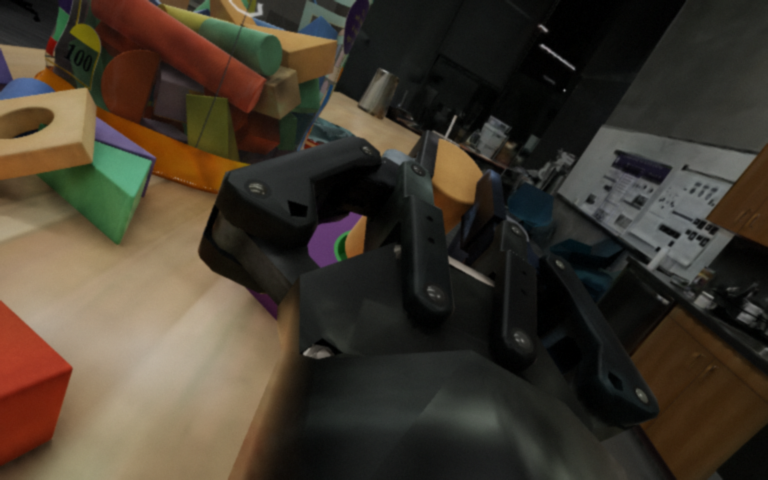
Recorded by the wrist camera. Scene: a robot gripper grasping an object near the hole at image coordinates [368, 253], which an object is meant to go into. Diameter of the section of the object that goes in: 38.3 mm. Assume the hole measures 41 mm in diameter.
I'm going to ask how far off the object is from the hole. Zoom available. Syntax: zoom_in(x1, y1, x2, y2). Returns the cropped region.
zoom_in(230, 90, 580, 440)
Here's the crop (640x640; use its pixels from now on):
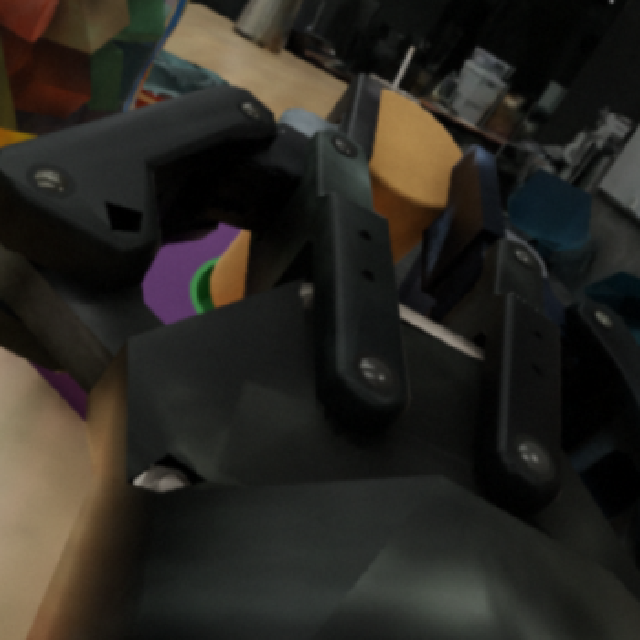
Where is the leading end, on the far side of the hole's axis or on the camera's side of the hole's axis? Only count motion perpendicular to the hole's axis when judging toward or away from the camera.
camera's side
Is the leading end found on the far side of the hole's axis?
no
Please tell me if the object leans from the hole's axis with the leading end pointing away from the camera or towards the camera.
away
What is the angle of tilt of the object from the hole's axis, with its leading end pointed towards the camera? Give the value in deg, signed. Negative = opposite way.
-6
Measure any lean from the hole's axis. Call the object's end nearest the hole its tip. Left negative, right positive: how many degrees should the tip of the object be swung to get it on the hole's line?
15°
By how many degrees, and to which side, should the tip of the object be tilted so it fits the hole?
15° to the right
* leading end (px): [264, 301]
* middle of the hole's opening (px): [253, 298]
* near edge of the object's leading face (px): [247, 346]
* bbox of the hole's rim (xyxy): [197, 259, 308, 342]
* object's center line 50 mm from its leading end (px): [350, 205]
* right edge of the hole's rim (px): [307, 317]
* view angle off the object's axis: 43°
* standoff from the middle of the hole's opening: 24.7 mm
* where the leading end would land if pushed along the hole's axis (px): [246, 352]
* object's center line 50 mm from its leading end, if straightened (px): [310, 173]
